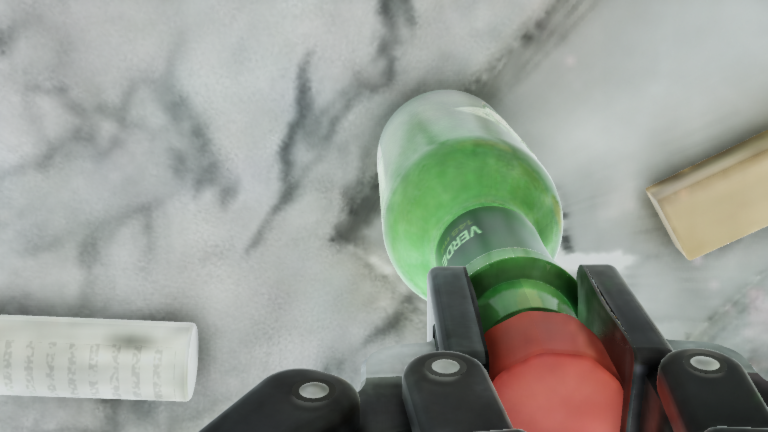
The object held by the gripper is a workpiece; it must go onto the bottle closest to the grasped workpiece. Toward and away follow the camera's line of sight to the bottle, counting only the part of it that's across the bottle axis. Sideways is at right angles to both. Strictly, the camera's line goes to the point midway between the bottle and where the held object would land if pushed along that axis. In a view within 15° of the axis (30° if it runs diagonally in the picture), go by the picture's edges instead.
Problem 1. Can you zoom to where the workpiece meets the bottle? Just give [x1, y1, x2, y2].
[430, 212, 650, 432]
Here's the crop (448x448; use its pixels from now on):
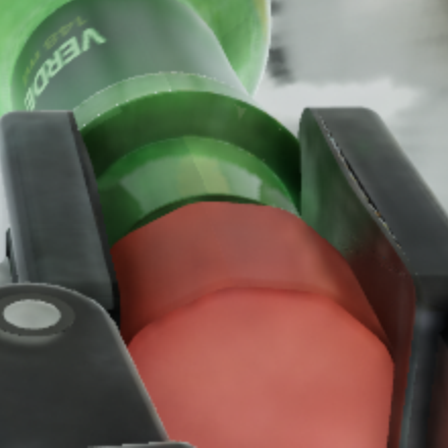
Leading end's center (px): (216, 326)
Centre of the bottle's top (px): (209, 305)
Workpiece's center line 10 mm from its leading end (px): (240, 389)
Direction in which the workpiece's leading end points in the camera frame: [-0.03, -0.33, 0.94]
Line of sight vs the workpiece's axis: 31 deg
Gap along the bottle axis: 3 mm
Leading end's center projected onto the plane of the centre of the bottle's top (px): (209, 308)
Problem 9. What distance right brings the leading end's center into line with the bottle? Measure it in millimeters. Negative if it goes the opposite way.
0
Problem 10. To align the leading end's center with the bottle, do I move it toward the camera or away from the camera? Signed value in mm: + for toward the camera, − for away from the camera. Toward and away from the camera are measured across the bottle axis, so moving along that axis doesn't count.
0
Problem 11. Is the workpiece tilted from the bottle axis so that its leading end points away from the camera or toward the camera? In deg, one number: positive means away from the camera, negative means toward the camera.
-3
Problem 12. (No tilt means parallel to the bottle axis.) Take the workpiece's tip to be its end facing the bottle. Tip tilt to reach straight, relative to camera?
3° away from the camera.
